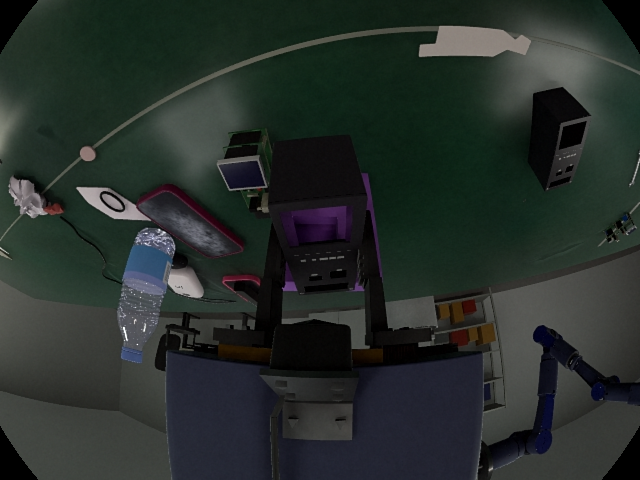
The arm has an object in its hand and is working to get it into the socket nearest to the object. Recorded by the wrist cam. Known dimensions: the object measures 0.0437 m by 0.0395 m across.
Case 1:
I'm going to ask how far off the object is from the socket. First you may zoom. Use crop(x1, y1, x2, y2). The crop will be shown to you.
crop(220, 110, 500, 390)
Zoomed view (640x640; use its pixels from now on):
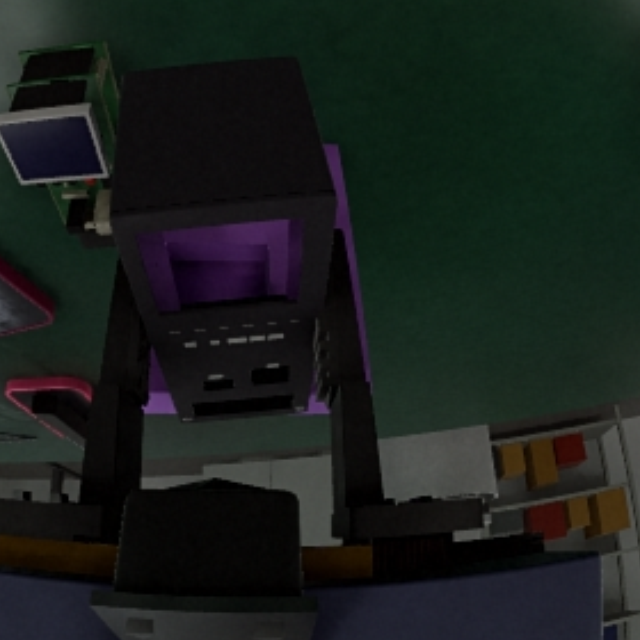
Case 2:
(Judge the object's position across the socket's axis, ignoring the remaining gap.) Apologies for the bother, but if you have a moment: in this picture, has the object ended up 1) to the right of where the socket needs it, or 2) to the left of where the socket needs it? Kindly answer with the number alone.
1
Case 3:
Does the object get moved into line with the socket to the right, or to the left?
left
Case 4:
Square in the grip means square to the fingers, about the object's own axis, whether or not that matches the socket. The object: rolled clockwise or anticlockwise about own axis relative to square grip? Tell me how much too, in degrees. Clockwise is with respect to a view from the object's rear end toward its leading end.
5° anticlockwise
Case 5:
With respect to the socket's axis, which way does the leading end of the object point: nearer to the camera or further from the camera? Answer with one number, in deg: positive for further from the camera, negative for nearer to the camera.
-3
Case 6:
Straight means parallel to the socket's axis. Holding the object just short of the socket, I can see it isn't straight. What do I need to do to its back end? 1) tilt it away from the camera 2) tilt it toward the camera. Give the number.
2
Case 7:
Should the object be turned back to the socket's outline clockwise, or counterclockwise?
clockwise
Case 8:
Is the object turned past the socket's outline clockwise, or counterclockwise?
counterclockwise
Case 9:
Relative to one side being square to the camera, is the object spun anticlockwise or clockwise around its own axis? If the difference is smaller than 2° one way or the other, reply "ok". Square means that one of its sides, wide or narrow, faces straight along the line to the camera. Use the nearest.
ok
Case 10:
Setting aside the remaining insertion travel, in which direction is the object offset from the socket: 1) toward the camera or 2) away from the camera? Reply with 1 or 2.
1
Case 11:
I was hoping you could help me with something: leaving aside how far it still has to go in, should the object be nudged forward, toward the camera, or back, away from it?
back
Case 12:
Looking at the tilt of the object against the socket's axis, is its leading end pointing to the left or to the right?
Right
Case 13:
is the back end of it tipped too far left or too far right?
left
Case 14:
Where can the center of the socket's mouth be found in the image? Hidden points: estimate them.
(213, 294)
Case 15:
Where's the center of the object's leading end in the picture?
(238, 357)
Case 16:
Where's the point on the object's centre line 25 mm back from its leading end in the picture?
(234, 317)
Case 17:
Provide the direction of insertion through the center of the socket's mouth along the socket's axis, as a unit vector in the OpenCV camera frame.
[-0.04, 0.49, 0.87]
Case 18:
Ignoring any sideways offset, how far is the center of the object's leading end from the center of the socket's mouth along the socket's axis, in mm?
5 mm
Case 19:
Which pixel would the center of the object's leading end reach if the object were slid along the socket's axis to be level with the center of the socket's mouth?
(237, 363)
